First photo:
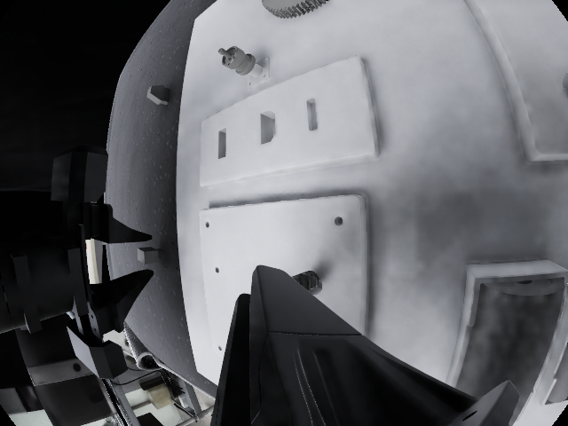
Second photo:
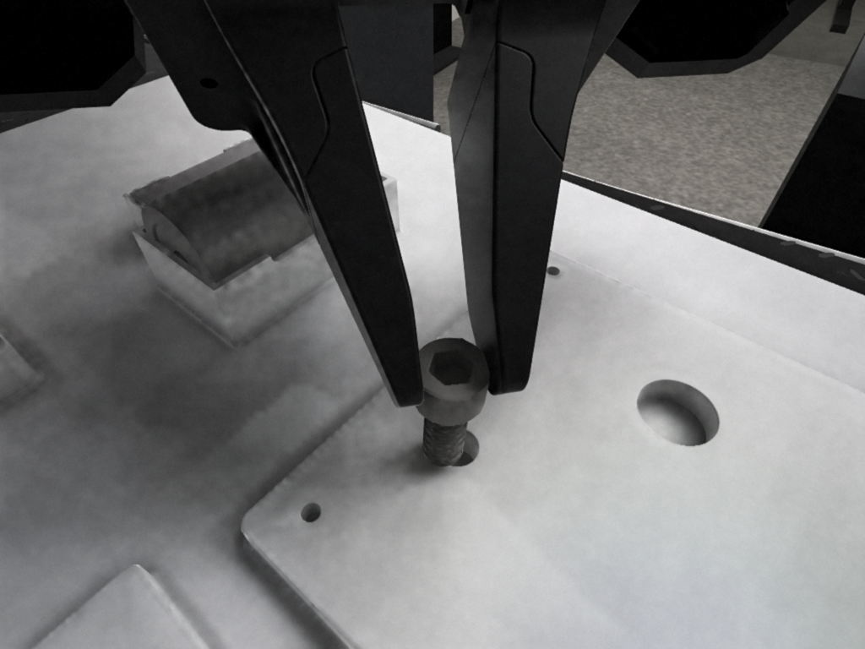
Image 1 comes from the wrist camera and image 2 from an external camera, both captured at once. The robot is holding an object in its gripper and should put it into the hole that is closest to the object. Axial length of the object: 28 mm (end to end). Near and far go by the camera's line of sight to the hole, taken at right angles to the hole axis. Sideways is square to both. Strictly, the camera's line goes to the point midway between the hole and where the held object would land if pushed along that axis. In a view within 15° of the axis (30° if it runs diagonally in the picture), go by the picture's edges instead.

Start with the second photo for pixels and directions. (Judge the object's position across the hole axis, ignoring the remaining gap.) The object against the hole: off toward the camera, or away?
toward the camera
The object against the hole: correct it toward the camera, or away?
away
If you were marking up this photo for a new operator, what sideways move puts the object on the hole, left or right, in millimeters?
Right, 3.0 mm
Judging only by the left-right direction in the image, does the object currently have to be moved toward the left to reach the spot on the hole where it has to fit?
No
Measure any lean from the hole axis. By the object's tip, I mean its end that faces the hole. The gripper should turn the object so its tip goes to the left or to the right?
So the tip goes to the right.
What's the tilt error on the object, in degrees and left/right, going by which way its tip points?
3° left
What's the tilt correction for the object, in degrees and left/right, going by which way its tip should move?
3° right
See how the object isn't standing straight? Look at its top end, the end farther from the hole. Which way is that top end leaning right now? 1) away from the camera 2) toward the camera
2
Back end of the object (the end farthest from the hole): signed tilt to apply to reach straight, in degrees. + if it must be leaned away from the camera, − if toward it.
2°
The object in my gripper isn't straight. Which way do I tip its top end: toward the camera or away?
Away from the camera.
